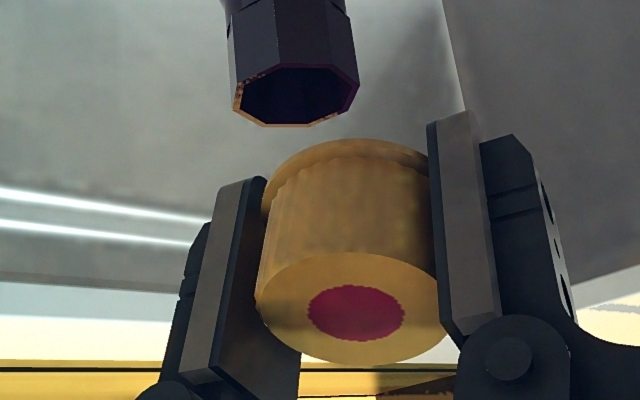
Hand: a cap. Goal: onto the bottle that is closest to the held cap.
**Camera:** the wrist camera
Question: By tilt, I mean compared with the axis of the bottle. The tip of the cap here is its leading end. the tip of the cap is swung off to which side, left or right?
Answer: right
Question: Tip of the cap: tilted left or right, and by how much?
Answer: Right by 9.2°
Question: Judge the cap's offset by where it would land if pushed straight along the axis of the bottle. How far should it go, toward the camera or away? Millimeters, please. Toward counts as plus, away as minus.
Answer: -13.3 mm
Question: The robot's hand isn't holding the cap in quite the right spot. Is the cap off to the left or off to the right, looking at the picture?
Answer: It's off to the right.
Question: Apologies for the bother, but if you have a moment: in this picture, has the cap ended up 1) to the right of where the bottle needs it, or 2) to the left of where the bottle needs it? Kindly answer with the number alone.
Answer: 1
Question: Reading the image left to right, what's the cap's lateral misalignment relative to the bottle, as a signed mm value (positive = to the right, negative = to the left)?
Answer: +9.2 mm
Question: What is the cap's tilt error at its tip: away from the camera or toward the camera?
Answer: The tip is off by 22.9° away from the camera.
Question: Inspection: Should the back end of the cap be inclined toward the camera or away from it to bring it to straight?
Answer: The back end should be inclined 22.9° away from the camera.
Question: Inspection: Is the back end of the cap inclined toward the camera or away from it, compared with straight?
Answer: The back end is inclined 22.9° toward the camera.
